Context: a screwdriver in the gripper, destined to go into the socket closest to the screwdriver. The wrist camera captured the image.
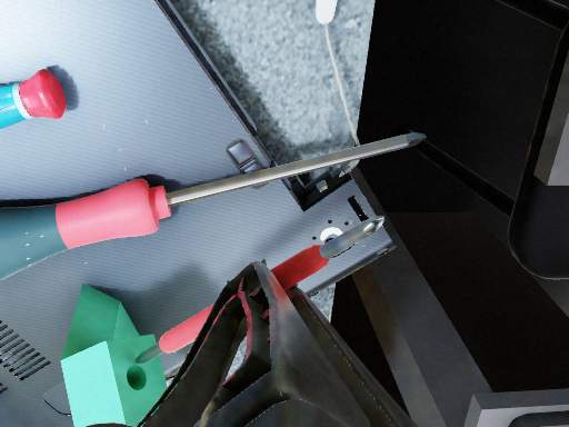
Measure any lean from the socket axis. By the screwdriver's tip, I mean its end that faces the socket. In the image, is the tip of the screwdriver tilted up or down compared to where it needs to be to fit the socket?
down
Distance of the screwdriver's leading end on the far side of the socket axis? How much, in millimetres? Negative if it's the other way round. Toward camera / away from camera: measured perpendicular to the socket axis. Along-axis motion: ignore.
1.5
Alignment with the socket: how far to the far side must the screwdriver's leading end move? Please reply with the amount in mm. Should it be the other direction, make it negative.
-1.5
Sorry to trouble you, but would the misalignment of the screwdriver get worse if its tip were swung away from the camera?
Yes
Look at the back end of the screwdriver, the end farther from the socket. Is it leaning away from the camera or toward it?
Toward it
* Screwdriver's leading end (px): [137, 361]
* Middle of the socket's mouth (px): [136, 377]
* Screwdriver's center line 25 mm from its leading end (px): [182, 335]
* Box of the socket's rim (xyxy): [126, 364, 146, 390]
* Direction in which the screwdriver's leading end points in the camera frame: [-0.69, 0.46, 0.56]
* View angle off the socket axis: 45°
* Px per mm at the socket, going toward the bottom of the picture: 3.1
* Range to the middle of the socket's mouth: 20.5 cm
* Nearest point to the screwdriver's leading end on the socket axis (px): [139, 376]
